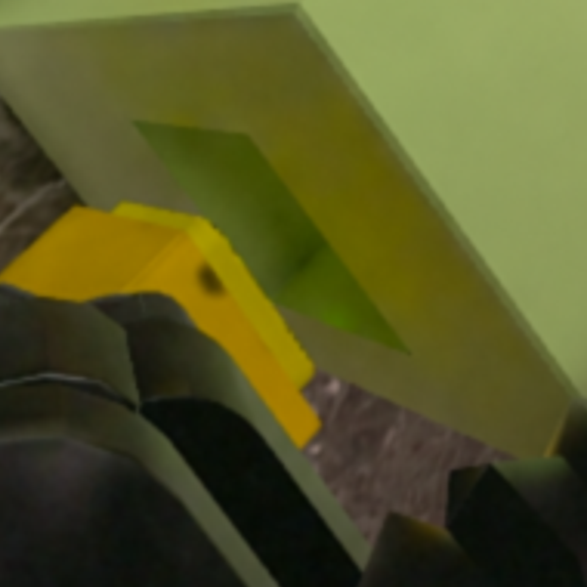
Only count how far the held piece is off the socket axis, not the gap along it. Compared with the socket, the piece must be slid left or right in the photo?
Left
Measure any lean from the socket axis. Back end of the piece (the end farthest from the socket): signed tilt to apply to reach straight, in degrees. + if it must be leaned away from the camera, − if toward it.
4°
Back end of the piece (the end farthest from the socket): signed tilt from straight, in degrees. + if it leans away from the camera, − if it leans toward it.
-4°
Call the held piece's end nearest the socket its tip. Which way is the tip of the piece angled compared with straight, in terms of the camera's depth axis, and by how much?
Away from the camera, 4°
